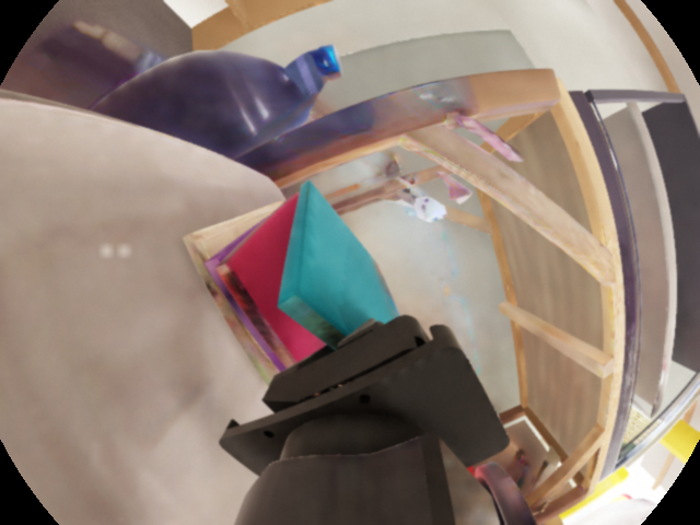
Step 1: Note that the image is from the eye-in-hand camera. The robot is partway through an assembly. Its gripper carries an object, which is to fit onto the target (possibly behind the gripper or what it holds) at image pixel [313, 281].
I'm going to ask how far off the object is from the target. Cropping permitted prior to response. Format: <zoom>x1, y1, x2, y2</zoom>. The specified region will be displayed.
<zoom>100, 60, 520, 480</zoom>
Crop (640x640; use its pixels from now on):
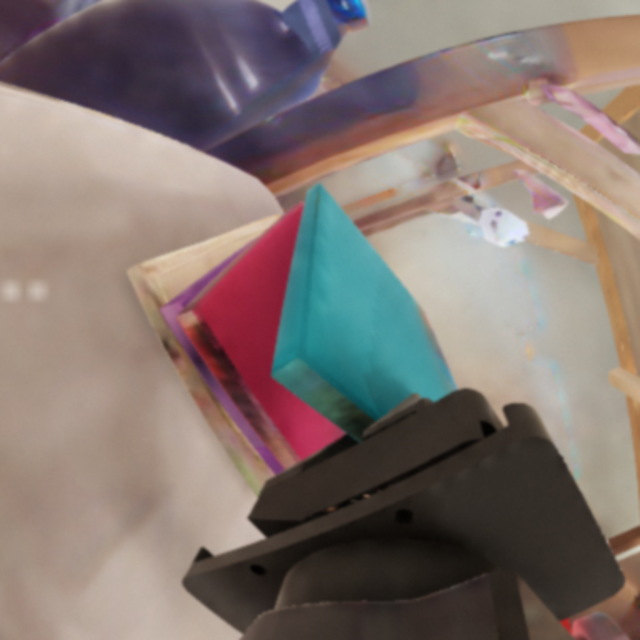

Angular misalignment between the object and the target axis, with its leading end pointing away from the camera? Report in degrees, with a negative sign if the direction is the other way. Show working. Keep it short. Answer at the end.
If it were straight, the object would be seen about 82° from end-on
It's seen about 76° from end-on
Its tail end leans 82 - 76 = 6° nearer to the camera, so its leading end points further from the camera
Answer: 6

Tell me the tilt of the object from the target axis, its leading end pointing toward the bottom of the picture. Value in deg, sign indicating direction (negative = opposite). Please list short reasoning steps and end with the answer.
Leading end at (381,335)
10 mm back along its center line: (395,326)
If it were straight, that would be at (397,330)
The difference has a component of 4.1 px toward the top of the picture
At about 1.7 px/mm, that's 4.1 / 1.7 = 2.4 mm
Its tail end leans asin(2.4 / 10) = 14° that way, so its leading end points toward the bottom of the picture
Answer: 14
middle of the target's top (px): (326,337)
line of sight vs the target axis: 74 degrees
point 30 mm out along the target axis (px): (372,322)
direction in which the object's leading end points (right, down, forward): [-0.82, 0.53, 0.20]
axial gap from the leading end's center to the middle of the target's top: 33.0 mm
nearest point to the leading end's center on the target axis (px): (377,320)
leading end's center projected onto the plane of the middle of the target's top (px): (330,351)
